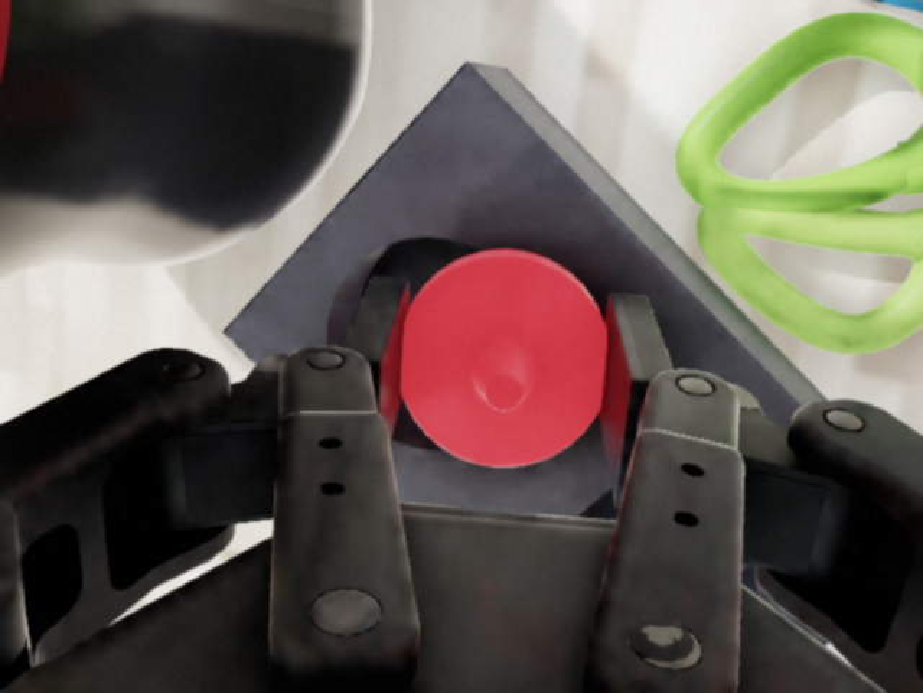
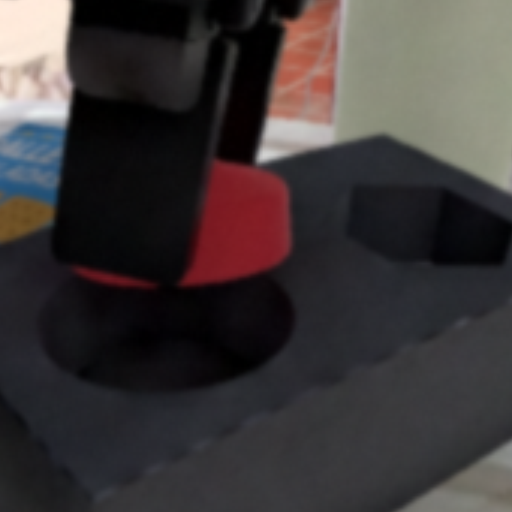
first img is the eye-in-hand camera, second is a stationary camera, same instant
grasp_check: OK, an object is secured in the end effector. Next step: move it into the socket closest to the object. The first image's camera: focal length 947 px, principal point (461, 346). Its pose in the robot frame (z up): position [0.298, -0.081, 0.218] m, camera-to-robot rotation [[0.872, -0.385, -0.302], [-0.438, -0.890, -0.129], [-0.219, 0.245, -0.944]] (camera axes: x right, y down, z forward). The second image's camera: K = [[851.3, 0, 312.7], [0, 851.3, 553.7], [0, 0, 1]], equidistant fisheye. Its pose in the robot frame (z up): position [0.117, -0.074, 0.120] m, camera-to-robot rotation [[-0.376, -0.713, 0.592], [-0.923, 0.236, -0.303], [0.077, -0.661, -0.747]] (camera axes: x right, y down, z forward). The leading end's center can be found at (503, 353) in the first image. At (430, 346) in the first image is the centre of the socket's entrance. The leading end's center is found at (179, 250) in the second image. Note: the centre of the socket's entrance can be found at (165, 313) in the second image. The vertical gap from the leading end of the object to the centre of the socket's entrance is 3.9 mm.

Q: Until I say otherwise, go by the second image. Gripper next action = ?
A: Tilt the object's back end 11.1 degrees toward the camera, pivoting on its leading end. Move the object 2.7 mm left and 15.0 mm toward the camera. Then guide it straight in.
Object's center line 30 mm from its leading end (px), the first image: (504, 388)
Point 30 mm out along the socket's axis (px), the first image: (385, 390)
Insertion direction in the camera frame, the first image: [0.22, -0.24, 0.94]
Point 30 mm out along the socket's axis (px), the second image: (161, 146)
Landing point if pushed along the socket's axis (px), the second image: (180, 268)
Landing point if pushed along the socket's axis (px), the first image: (506, 347)

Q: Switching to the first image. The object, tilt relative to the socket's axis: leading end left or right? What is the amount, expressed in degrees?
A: Left, 10.4 degrees

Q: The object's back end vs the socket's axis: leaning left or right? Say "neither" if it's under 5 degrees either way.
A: Right

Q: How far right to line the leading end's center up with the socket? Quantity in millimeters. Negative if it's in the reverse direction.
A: -15.2

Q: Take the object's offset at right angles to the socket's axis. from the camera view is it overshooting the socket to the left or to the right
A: to the right
